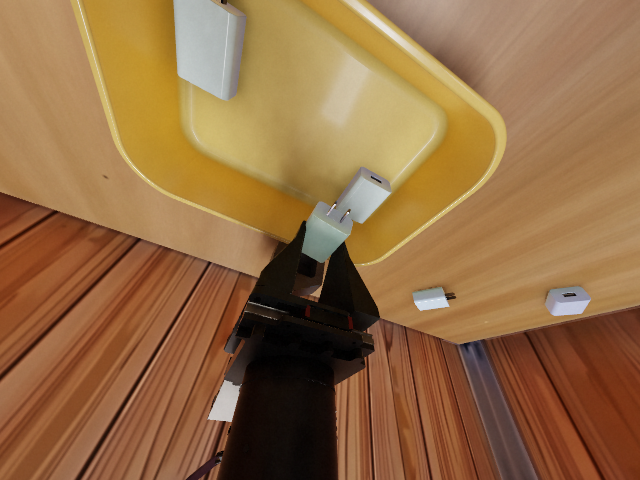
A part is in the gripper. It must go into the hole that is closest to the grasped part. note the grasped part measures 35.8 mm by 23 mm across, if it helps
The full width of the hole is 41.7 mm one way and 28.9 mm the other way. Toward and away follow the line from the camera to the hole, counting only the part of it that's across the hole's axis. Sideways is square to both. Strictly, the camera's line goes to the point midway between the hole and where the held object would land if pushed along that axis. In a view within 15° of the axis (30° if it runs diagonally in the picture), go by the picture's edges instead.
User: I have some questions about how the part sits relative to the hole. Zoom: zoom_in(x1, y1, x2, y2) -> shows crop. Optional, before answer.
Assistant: zoom_in(250, 190, 370, 310)
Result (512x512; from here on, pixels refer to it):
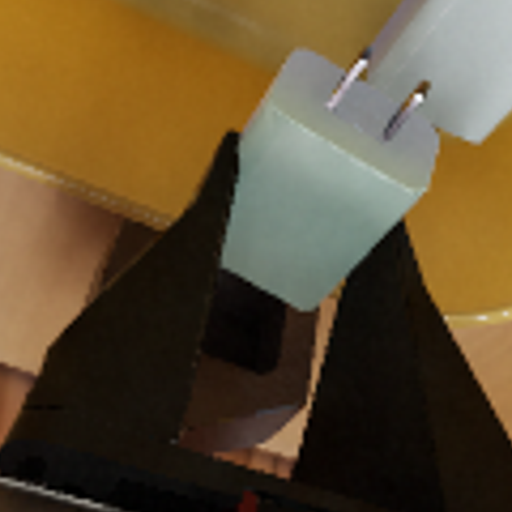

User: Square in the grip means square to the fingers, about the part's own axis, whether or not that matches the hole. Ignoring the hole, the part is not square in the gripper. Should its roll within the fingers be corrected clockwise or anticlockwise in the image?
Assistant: Anticlockwise

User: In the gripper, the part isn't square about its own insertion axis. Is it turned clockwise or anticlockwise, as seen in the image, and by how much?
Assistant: clockwise, 11°

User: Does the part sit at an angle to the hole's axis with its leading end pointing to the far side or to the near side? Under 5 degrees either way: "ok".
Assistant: ok

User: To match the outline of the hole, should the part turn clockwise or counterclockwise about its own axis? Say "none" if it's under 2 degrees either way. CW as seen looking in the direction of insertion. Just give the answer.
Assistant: Counterclockwise

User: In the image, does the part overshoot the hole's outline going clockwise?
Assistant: Yes.

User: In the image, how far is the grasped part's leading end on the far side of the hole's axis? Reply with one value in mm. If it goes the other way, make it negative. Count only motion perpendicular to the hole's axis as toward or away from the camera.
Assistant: -4.9

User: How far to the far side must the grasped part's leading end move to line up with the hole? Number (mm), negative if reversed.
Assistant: 4.9

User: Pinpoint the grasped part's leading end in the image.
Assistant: (261, 246)

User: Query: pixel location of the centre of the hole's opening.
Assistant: (214, 309)

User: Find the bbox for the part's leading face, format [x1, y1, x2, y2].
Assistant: [177, 177, 337, 318]

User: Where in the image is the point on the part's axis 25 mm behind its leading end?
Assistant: (308, 184)

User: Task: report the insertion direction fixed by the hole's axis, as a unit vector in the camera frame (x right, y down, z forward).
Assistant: [-0.44, 0.56, 0.70]

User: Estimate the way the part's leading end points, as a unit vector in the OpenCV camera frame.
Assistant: [-0.44, 0.56, 0.70]

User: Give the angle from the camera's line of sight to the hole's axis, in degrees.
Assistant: 37 degrees

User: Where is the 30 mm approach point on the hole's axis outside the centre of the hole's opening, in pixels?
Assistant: (259, 250)

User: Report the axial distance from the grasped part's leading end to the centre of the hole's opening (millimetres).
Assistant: 37.2 mm

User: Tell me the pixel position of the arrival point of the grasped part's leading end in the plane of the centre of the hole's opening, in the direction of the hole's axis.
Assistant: (205, 320)
